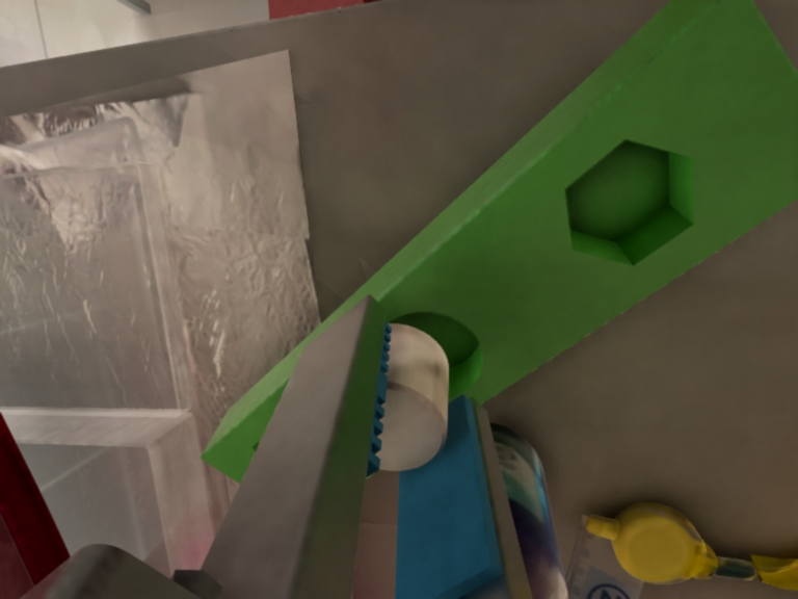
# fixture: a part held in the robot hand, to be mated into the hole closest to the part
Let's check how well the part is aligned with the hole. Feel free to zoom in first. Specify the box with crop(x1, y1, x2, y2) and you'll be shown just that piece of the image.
crop(340, 190, 600, 450)
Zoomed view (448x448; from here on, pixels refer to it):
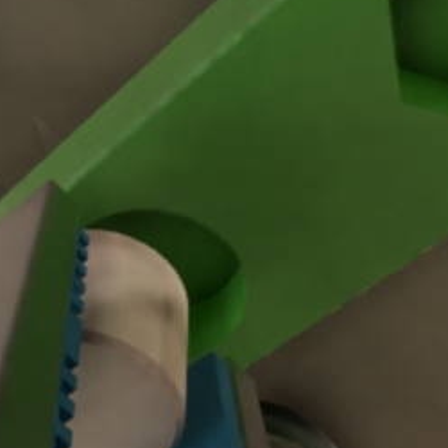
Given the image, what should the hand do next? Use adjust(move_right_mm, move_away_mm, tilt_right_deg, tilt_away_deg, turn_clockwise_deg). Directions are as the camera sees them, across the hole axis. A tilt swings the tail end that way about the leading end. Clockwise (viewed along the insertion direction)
adjust(7.8, 2.3, 0, 0, 0)
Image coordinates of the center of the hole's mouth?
(152, 289)
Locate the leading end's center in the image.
(100, 304)
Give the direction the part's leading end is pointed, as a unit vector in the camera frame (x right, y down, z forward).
[0.11, -0.50, 0.86]
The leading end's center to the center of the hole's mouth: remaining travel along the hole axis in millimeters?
8.4 mm
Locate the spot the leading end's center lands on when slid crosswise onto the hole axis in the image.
(148, 323)
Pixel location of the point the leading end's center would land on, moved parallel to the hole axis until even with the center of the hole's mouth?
(105, 271)
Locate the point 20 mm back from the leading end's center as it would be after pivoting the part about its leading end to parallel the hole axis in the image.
(83, 399)
